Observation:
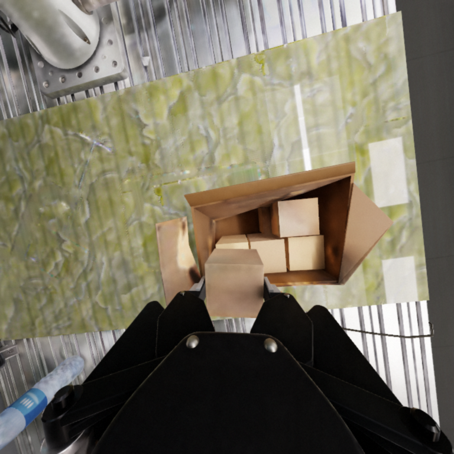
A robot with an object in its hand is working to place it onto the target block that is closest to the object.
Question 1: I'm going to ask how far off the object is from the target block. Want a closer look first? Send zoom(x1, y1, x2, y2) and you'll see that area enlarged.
zoom(180, 220, 280, 320)
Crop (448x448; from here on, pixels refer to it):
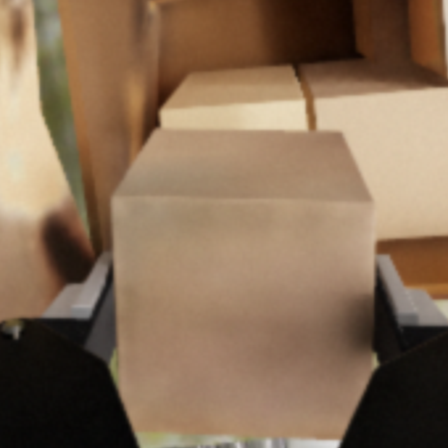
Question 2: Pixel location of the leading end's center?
[248, 217]
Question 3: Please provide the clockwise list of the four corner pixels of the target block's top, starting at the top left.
[158, 109], [306, 100], [316, 246], [170, 252]
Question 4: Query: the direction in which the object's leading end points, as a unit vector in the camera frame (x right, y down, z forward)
[0.06, -0.14, 0.99]
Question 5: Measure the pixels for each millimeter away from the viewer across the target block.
2.6
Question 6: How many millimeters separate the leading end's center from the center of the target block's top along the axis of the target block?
Can't tell exactly at this size: roughly 41 to 67 mm. A closer look would settle it.
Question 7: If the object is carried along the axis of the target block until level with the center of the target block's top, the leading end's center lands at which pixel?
[251, 173]
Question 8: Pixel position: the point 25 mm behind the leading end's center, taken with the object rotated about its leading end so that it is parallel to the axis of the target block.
[247, 250]
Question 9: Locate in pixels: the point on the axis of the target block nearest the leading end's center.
[231, 222]
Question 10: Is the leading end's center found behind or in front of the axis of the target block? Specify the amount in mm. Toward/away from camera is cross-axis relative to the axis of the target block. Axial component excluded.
2 mm in front
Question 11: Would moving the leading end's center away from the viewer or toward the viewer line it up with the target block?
away
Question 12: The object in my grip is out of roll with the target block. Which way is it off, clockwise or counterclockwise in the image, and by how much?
Clockwise, by 4°.
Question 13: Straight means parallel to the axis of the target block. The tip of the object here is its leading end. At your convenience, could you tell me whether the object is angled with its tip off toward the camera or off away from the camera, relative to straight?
Toward
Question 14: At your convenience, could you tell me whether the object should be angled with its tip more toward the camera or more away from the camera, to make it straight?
Away
